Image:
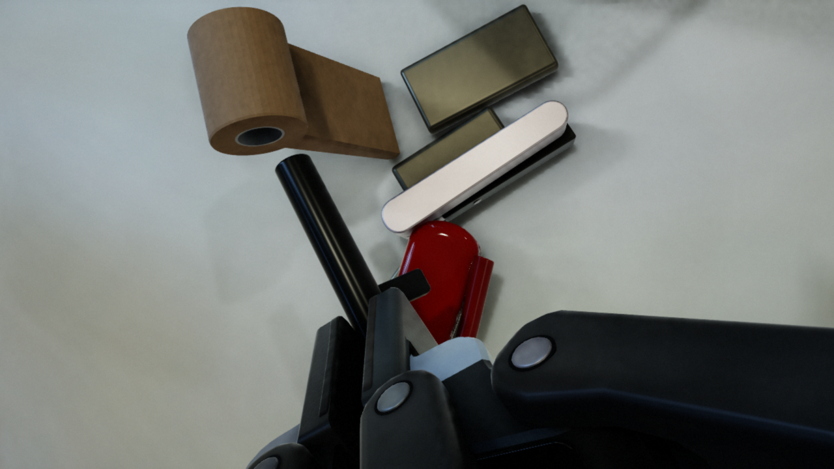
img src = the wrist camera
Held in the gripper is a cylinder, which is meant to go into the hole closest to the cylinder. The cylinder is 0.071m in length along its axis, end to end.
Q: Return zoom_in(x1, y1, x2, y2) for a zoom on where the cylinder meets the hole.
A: zoom_in(190, 40, 450, 300)
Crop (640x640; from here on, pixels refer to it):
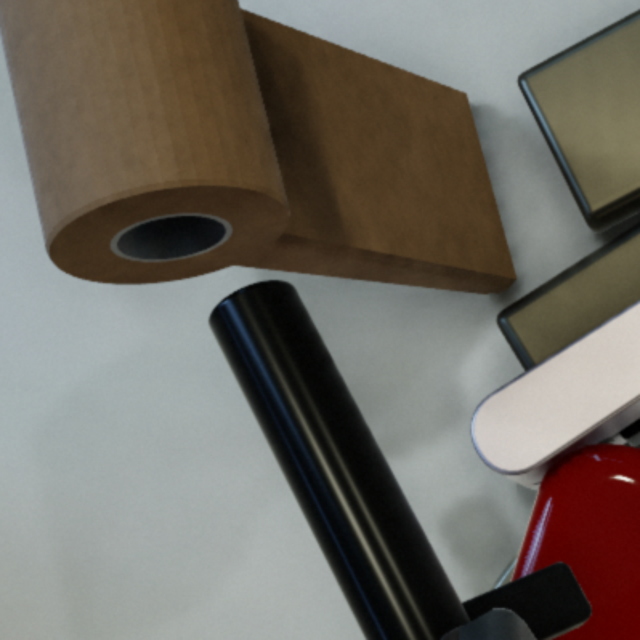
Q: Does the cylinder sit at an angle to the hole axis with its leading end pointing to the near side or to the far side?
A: Far side
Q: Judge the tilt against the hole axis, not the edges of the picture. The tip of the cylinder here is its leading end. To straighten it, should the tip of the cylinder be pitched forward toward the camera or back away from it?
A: The tip should be pitched forward toward the camera.
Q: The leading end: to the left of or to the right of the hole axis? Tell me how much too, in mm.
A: 6 mm right
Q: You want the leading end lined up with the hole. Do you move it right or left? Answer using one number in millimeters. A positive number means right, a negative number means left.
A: -6
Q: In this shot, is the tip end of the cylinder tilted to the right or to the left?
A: It's tilted to the left.
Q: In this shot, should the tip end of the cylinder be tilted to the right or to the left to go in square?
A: It should be tilted to the right.
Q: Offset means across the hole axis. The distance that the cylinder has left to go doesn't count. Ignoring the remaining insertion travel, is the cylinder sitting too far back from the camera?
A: No.
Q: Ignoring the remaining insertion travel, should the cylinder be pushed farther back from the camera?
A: Yes.
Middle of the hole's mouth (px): x=172, y=238
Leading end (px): x=251, y=304
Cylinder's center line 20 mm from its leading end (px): x=344, y=485
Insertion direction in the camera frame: [-0.26, -0.95, 0.16]
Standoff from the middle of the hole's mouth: 11 mm
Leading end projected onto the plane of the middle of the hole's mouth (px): x=226, y=200
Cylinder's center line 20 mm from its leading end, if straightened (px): x=299, y=507
